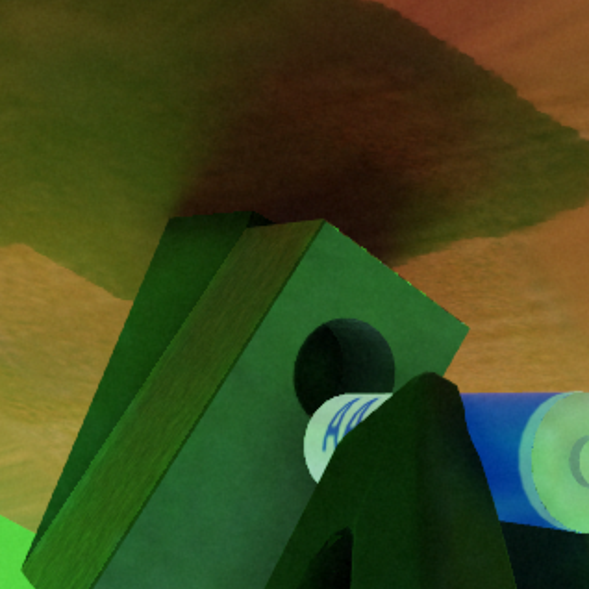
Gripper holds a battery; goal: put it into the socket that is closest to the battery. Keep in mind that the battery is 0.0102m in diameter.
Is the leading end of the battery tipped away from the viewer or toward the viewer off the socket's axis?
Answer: Toward
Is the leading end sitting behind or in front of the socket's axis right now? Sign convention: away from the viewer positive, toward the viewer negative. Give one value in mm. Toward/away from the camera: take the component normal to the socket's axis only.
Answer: -4
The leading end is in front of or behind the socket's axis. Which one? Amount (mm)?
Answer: 4 mm in front
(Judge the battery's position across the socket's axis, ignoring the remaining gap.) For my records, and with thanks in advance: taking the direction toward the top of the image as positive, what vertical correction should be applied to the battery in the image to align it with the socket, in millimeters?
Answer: +7 mm
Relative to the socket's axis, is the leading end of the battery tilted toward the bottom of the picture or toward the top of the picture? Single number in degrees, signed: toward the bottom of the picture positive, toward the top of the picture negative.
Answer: 4.9
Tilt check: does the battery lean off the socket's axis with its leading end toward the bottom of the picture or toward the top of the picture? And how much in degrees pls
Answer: 4.9° down
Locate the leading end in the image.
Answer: [347, 444]
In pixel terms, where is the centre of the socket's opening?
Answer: [345, 373]
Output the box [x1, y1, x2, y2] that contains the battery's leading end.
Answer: [302, 394, 391, 496]
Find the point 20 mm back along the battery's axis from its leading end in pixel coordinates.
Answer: [438, 451]
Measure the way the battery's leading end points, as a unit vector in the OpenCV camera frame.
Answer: [-0.44, 0.24, 0.86]
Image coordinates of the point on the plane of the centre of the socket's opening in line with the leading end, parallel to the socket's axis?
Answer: [302, 431]
